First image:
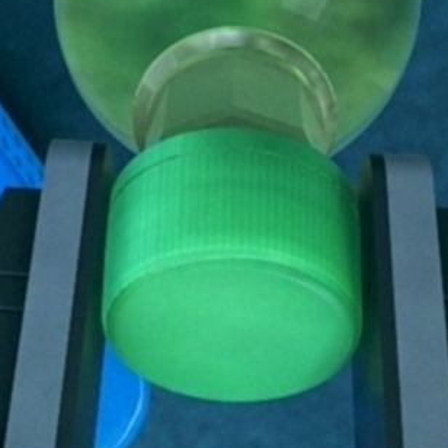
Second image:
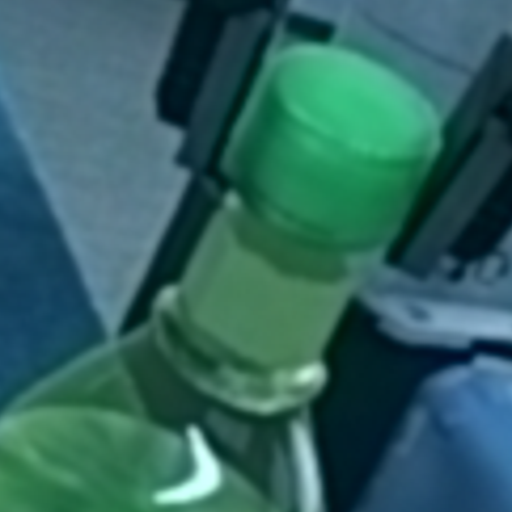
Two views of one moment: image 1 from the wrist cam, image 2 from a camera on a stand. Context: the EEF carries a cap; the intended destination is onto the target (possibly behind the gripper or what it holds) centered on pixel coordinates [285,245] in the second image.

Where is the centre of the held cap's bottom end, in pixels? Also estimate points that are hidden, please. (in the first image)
(232, 213)

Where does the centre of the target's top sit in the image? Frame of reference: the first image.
(233, 191)

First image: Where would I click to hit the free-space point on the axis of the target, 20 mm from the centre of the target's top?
(233, 283)

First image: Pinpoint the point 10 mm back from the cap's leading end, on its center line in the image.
(231, 277)

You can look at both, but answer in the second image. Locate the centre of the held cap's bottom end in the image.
(311, 187)

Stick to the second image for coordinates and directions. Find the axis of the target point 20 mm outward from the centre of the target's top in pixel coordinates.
(339, 137)

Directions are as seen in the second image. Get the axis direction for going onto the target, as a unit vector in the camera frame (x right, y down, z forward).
[-0.41, 0.89, 0.20]

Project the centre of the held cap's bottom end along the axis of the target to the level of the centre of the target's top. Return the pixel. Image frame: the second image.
(286, 238)

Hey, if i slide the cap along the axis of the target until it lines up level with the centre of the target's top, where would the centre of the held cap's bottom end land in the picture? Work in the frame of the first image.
(232, 172)

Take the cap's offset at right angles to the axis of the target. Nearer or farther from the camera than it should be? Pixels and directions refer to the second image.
farther

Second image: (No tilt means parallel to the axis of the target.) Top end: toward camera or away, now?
toward

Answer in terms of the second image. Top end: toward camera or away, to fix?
away
